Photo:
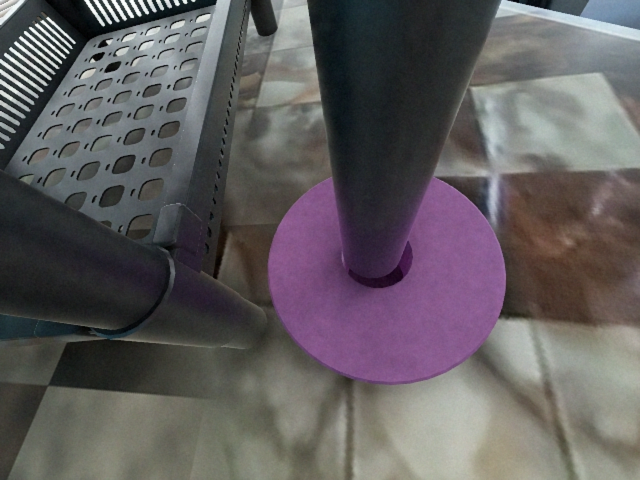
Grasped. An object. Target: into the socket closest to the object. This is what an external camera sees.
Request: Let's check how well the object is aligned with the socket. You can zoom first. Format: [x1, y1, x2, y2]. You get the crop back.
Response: [280, 130, 530, 380]
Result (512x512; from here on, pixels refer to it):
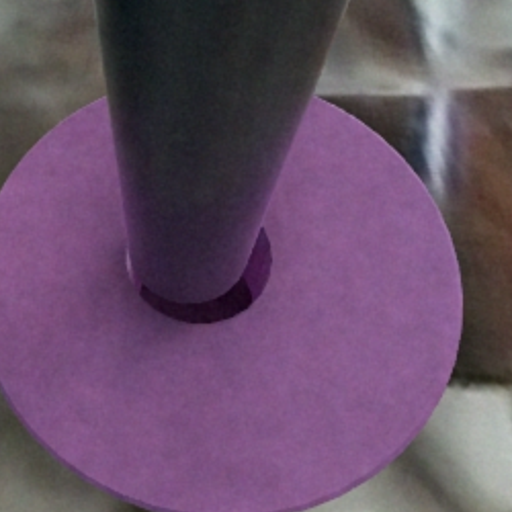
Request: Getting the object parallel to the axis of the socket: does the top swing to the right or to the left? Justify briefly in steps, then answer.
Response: Bottom at [187, 247]
30 mm back along its center line: [200, 126]
If it were straight, that would be at [188, 127]
The difference has a component of 12.3 px to the right
At about 10.29 px/mm, that's 12.3 / 10.29 = 1.2 mm
Its top leans asin(1.2 / 30) = 2° that way, so its bottom points to the left
Final answer: Left
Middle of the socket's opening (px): [197, 253]
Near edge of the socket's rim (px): [195, 323]
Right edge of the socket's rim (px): [272, 257]
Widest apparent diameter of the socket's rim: 147 px
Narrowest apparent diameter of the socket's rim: 132 px
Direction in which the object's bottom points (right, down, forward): [0.13, 0.44, 0.89]
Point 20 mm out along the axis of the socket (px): [200, 190]
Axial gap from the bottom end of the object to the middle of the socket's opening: 3.2 mm
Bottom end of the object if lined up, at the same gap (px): [197, 245]
